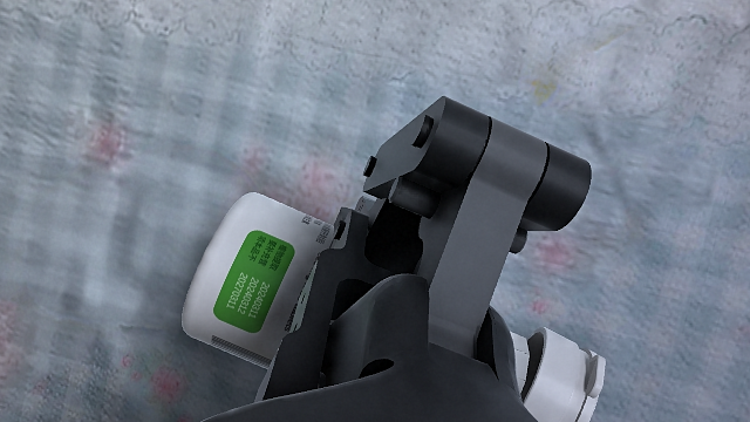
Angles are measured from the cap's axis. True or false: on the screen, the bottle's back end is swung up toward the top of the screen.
False
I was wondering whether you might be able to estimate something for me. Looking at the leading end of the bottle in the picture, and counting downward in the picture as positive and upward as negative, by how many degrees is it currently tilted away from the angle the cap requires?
-4°
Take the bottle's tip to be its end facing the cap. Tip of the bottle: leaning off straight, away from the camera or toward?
Away
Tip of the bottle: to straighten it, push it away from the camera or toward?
Toward
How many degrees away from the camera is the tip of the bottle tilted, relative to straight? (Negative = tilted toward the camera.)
8°
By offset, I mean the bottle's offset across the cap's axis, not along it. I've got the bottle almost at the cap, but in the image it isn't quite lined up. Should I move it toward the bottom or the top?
top
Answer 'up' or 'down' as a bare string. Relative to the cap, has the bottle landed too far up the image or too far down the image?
down
